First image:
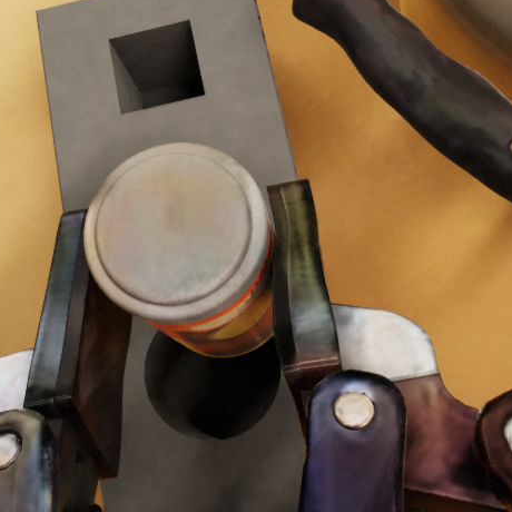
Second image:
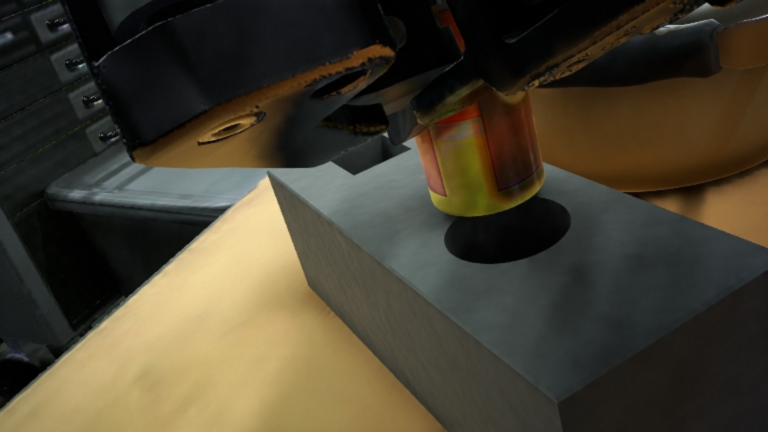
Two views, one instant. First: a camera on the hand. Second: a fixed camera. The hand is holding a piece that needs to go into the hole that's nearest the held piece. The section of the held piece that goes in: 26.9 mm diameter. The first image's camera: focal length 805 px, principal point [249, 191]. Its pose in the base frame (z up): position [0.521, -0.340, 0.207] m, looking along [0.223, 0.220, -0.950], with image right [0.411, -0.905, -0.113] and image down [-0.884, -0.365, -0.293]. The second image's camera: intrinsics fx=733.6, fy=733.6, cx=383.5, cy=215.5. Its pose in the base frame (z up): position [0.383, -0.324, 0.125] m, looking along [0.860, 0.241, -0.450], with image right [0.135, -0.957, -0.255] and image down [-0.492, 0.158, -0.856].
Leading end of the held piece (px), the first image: [224, 291]
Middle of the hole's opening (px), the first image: [212, 369]
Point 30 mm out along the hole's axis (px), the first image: [183, 353]
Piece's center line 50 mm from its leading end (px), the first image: [172, 226]
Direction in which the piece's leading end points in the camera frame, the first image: [0.12, 0.31, 0.94]
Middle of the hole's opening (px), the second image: [506, 228]
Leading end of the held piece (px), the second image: [488, 189]
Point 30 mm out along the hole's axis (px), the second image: [479, 100]
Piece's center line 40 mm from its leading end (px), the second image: [449, 23]
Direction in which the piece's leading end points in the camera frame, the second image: [0.27, 0.86, 0.44]
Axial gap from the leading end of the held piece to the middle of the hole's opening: 2.5 mm
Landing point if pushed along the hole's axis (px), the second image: [490, 198]
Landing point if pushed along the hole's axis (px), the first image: [226, 293]

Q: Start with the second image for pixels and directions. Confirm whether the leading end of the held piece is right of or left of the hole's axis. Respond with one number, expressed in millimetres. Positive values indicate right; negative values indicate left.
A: -2.1

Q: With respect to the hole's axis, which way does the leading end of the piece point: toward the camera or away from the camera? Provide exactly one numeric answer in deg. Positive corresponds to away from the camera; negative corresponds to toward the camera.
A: -1

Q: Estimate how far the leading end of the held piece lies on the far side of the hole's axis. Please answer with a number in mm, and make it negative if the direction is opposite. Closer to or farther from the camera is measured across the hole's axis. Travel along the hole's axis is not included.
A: 15.3

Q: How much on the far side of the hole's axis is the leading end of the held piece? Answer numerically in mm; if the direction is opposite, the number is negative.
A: 15.3

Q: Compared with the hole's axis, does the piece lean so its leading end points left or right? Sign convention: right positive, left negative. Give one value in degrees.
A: 1

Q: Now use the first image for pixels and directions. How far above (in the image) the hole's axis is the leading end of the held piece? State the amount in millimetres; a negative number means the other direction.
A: 15.1

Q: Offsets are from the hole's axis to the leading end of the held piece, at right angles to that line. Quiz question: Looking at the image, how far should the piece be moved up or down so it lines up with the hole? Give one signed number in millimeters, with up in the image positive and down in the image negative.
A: -15.1 mm
